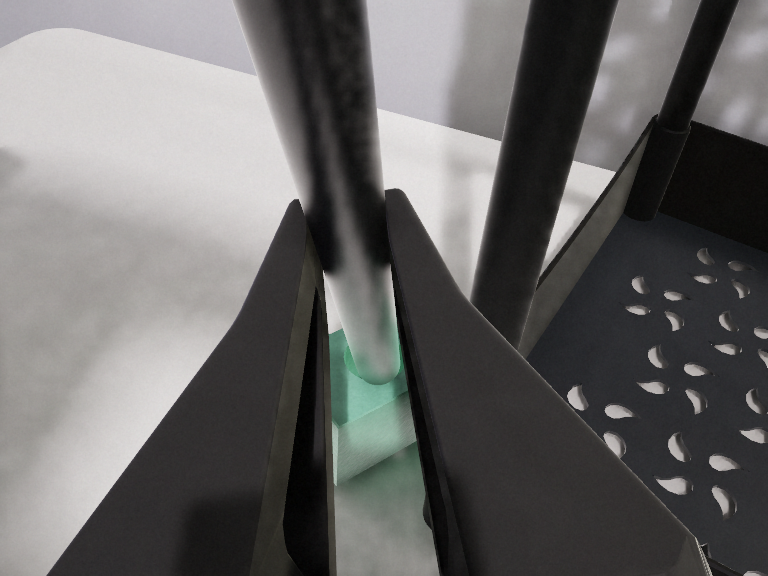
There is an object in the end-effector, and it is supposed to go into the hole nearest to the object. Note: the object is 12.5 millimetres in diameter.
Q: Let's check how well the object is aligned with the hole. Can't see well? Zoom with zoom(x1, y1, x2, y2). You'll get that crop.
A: zoom(270, 190, 490, 410)
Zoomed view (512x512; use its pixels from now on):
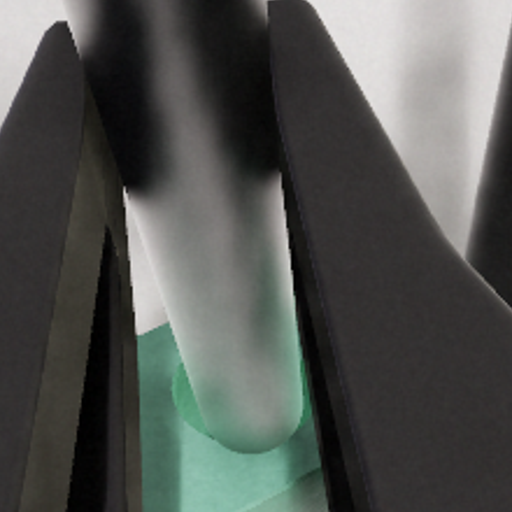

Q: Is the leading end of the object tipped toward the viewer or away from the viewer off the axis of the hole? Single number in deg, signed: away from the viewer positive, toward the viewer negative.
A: 27

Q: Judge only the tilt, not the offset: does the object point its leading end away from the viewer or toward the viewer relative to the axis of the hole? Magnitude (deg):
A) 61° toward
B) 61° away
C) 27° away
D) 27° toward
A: C

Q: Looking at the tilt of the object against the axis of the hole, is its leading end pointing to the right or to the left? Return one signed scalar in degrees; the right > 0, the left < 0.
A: 4

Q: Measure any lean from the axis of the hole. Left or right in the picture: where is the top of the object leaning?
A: Left

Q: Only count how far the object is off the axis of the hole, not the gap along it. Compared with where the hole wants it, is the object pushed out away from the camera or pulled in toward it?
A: Pulled in

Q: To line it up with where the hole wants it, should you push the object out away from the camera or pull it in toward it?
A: Push out

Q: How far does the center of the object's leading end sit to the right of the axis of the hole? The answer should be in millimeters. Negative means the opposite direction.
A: 1.1

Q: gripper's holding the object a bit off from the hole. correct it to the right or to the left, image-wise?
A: to the left

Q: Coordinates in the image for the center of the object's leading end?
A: (252, 405)

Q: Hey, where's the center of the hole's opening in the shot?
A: (244, 389)

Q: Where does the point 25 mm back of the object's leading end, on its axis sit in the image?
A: (240, 348)

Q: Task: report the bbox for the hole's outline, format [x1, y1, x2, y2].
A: [172, 336, 316, 445]

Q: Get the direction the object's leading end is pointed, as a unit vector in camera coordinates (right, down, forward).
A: [0.04, 0.35, 0.94]

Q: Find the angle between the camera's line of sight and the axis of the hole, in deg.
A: 41

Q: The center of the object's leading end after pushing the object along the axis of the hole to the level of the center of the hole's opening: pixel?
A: (250, 424)

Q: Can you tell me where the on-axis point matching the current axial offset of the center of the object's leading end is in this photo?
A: (245, 370)

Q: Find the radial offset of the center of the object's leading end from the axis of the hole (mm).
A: 5.7
